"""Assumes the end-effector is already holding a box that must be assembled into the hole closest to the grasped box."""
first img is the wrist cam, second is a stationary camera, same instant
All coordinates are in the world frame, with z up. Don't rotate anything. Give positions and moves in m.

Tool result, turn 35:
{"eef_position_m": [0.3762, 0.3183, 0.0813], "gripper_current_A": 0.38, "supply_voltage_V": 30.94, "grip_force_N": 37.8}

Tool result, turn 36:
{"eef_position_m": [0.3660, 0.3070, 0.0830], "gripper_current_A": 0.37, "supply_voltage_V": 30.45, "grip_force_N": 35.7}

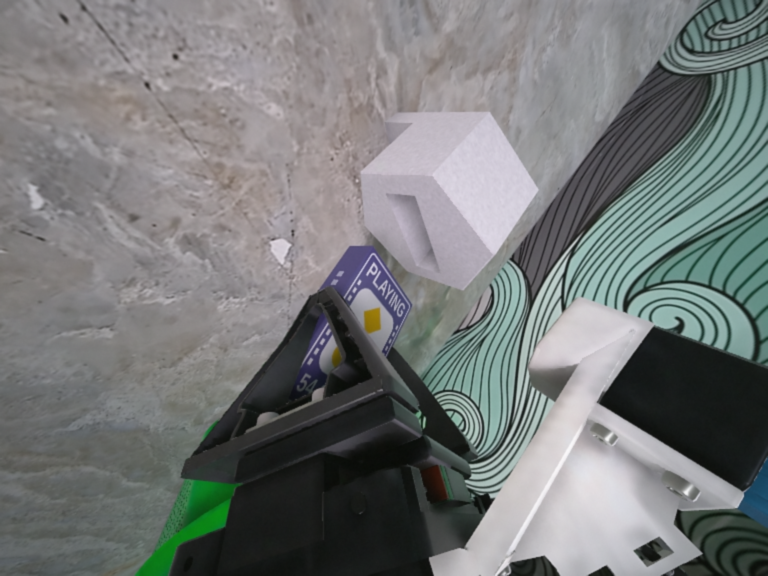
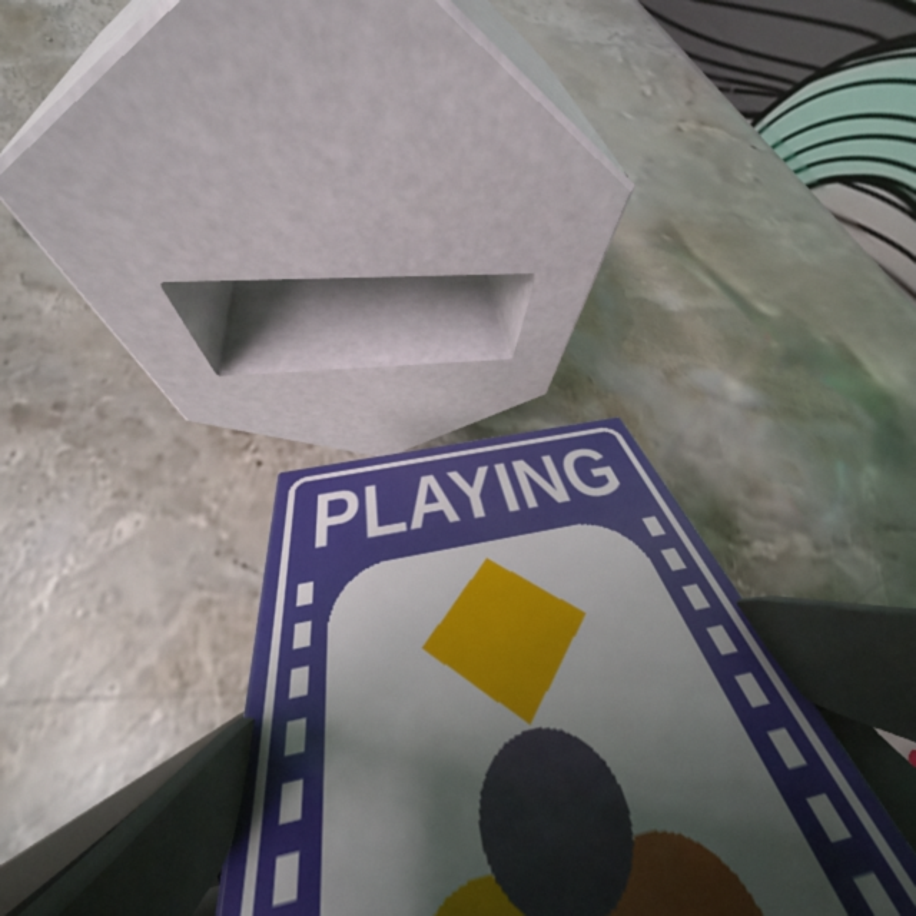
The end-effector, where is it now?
[0.3660, 0.3070, 0.0830]

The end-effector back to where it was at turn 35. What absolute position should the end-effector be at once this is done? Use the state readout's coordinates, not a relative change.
[0.3762, 0.3183, 0.0813]

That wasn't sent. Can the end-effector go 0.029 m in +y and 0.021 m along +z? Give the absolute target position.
[0.3660, 0.3360, 0.1040]
